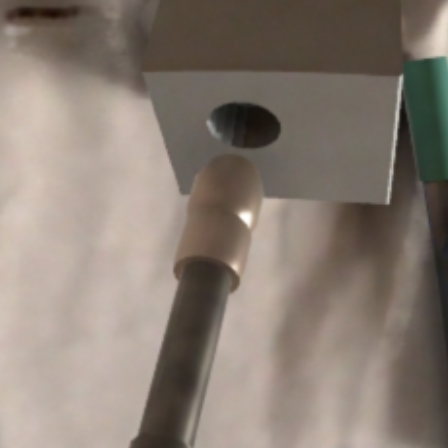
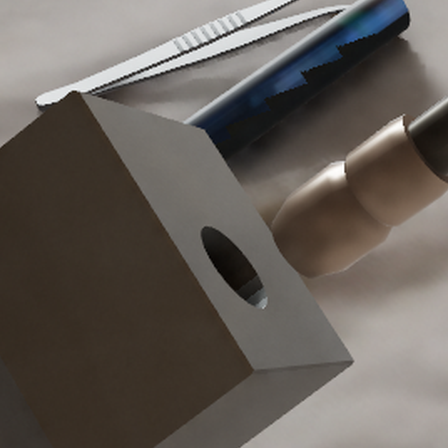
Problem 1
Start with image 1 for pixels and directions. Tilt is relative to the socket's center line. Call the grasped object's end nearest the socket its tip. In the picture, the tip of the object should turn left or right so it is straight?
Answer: left
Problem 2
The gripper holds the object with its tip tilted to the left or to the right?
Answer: The tip is tilted to the right.
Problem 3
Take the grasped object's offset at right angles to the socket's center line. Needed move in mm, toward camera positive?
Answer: 5.5 mm
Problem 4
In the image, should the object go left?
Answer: No
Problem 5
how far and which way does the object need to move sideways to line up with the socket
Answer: 0.7 mm right
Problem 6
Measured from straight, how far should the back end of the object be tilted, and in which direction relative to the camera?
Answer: 7°, away from the camera
